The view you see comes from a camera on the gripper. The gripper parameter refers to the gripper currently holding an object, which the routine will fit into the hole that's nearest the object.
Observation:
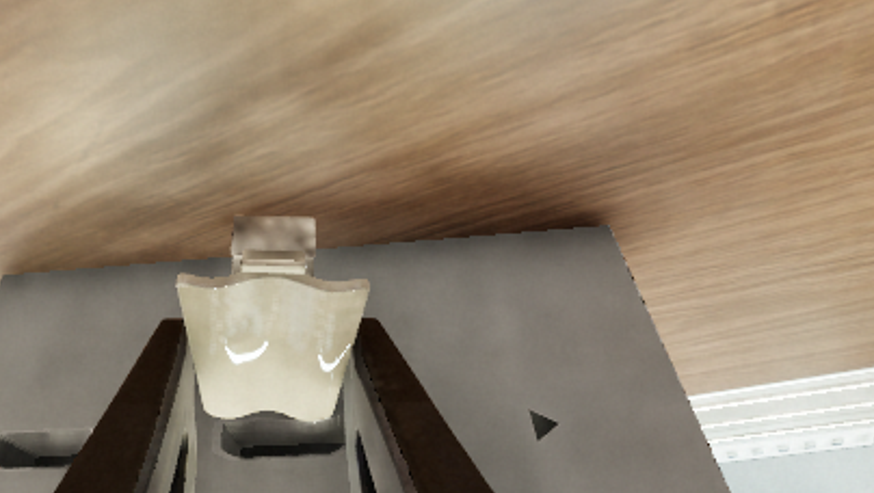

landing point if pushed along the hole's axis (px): (282, 437)
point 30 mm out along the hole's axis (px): (260, 393)
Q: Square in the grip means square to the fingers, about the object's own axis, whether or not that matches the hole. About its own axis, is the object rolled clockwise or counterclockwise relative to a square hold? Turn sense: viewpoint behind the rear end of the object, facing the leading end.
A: clockwise
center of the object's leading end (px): (268, 411)
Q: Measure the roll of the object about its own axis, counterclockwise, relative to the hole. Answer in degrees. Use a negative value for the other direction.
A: -2.1
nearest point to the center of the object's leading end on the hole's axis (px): (269, 411)
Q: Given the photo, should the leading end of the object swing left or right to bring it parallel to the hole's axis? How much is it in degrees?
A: right, 9.4 degrees
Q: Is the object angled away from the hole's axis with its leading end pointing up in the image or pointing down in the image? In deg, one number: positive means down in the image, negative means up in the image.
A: 0.2
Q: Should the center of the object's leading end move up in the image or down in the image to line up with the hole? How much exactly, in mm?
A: 0.0 mm
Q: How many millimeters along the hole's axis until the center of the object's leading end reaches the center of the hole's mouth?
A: Can't tell exactly when looking along the axis: probably 12 to 28 mm. A side view would settle it.
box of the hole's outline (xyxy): [220, 416, 346, 457]
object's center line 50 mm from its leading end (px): (272, 297)
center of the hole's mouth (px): (283, 437)
